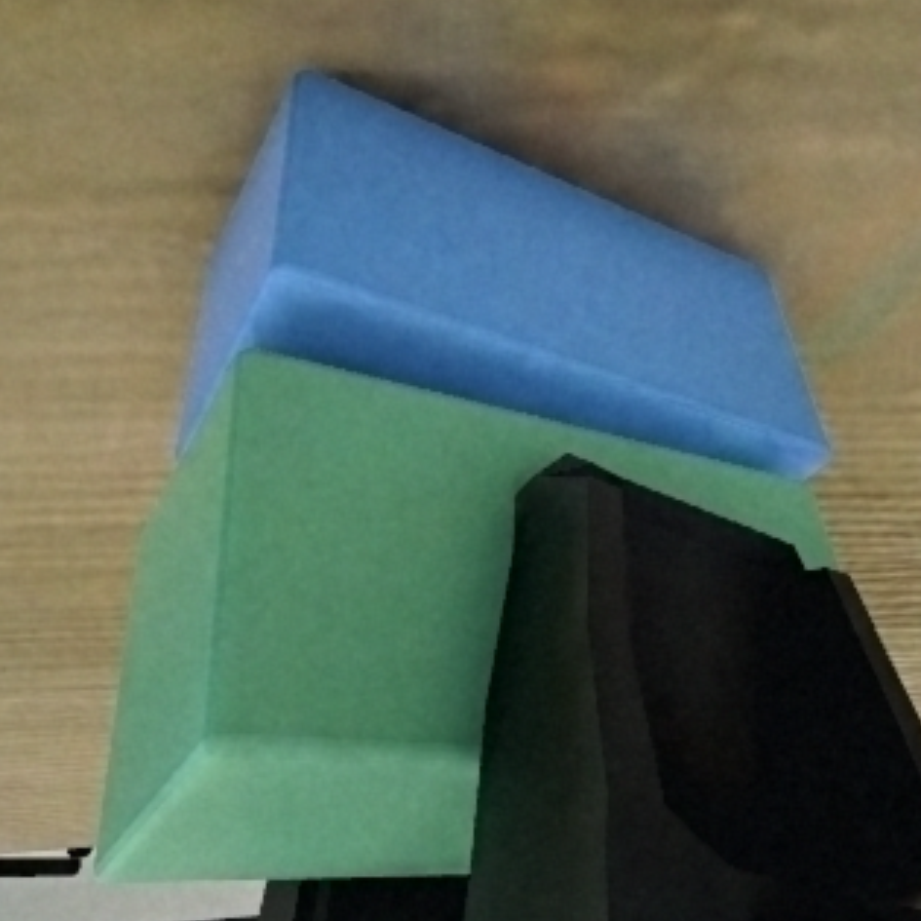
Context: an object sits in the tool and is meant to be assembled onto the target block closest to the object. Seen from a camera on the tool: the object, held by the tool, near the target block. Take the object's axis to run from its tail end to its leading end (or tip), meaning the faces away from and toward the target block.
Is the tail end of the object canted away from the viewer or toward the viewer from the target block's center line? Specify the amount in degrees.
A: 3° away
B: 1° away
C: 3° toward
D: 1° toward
A
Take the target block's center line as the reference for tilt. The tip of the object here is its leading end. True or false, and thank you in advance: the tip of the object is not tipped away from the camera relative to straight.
True
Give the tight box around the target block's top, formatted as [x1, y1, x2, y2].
[163, 267, 841, 587]
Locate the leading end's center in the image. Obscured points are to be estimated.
(492, 505)
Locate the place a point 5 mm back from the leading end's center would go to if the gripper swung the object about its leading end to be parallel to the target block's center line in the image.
(496, 550)
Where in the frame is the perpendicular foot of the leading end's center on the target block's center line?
(524, 500)
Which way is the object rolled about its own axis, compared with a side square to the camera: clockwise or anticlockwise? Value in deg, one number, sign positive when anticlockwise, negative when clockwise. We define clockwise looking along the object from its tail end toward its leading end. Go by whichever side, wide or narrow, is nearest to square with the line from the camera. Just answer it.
-32
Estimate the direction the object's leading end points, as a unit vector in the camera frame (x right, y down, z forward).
[-0.14, -0.78, 0.60]
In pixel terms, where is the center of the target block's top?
(521, 465)
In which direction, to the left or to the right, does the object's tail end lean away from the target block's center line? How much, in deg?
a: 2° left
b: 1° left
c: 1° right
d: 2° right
d
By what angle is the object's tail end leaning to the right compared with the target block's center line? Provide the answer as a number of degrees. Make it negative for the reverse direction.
2
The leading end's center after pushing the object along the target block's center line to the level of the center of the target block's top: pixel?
(490, 470)
